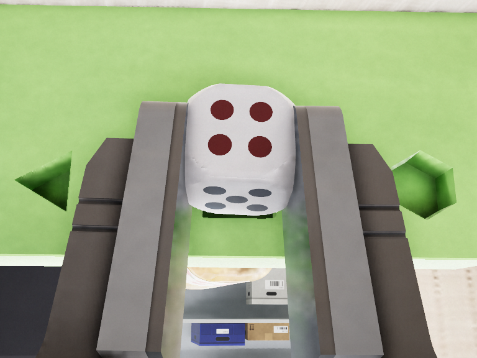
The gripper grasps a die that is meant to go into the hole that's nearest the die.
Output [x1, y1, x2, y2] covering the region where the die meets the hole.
[90, 60, 310, 280]
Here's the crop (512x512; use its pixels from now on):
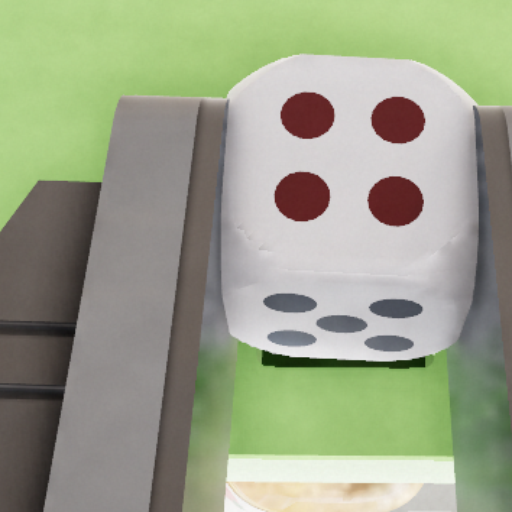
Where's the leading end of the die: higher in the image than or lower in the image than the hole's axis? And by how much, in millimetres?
5 mm lower
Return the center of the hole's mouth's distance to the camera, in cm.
11.0 cm
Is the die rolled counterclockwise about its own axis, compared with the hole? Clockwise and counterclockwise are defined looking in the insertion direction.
no
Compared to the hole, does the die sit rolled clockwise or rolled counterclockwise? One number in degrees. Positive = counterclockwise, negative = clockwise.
-2
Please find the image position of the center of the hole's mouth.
(346, 284)
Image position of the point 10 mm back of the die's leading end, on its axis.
(347, 204)
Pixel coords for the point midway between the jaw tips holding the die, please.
(347, 269)
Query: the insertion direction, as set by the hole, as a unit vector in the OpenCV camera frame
[-0.02, 0.26, 0.97]
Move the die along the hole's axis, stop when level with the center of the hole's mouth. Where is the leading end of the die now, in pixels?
(338, 331)
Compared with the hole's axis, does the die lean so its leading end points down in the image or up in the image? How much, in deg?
8° down
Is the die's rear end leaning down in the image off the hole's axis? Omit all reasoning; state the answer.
no
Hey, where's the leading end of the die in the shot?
(343, 263)
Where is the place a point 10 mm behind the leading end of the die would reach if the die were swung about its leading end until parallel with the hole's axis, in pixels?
(346, 223)
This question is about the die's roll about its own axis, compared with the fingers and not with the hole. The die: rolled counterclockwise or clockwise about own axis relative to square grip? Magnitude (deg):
2° clockwise
